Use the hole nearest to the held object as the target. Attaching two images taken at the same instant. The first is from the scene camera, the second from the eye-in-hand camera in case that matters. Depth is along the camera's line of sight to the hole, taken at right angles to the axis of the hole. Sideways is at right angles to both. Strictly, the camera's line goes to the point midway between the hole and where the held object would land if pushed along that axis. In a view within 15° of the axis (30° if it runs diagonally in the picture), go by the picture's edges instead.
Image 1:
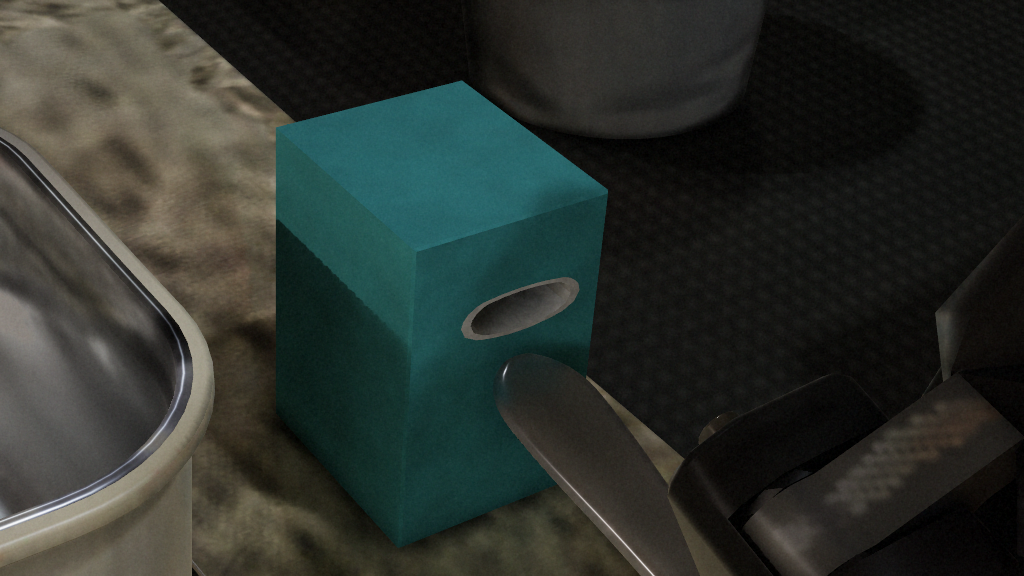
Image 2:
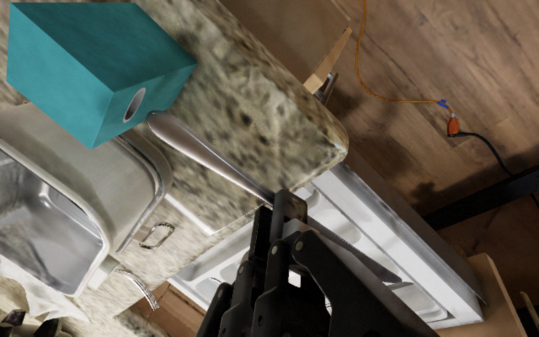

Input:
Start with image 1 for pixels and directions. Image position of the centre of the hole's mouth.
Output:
(521,308)

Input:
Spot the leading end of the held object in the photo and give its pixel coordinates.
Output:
(513,359)

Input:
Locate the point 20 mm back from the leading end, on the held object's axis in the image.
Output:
(575,438)

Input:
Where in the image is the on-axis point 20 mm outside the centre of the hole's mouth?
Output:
(588,367)

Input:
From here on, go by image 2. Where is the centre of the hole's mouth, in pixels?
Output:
(134,105)

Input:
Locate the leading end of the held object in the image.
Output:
(147,114)

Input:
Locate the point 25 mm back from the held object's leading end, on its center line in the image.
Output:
(187,141)

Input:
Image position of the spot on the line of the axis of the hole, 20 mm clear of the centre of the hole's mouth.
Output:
(165,133)

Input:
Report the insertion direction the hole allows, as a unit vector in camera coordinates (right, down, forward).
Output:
[-0.73, -0.67, -0.16]

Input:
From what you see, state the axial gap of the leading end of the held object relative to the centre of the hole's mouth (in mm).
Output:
5

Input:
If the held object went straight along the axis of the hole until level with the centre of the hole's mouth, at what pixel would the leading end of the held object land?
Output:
(139,107)

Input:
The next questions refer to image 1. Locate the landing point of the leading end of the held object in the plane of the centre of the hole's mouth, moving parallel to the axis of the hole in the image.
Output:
(497,345)

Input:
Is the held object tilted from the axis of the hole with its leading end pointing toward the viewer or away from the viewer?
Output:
toward

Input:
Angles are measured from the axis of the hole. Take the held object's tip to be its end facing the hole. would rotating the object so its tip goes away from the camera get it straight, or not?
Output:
yes

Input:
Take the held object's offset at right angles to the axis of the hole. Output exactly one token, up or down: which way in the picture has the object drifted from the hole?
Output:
down

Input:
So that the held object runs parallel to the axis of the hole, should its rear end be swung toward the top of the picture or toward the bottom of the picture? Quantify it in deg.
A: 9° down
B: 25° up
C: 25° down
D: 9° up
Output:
D

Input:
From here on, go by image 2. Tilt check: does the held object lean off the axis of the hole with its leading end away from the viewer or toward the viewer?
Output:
toward

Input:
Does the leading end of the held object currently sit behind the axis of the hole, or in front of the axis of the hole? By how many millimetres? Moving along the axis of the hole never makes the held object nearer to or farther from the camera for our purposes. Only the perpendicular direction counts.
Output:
8 mm behind

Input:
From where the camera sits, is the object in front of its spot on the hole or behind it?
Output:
behind
